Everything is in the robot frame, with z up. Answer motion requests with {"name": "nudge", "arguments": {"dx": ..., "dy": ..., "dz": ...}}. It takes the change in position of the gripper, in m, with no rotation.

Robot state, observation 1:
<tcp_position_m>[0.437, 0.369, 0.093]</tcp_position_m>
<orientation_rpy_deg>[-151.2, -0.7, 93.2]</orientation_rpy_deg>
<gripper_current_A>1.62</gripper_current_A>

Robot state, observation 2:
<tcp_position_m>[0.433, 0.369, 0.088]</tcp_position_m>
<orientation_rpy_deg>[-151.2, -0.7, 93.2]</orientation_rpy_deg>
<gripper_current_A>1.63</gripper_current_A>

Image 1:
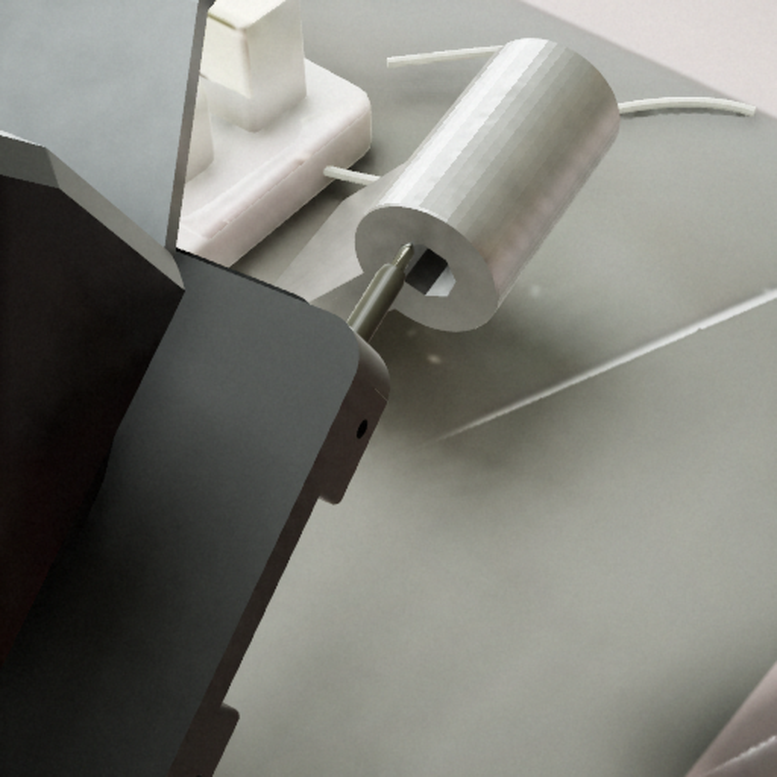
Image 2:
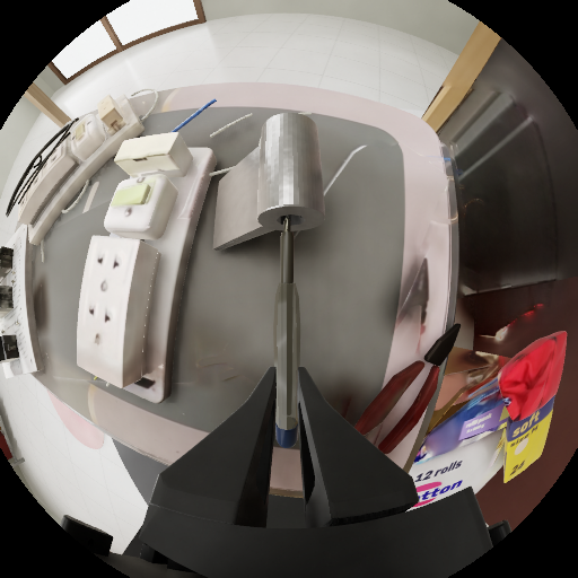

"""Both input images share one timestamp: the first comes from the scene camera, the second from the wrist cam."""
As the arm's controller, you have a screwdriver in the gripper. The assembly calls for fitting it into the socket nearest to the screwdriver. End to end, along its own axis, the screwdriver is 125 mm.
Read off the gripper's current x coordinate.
0.433 m
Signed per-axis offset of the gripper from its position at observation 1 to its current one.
[-0.004, 0.000, -0.005]
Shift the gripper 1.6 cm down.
{"name": "nudge", "arguments": {"dx": 0.000, "dy": 0.000, "dz": -0.016}}
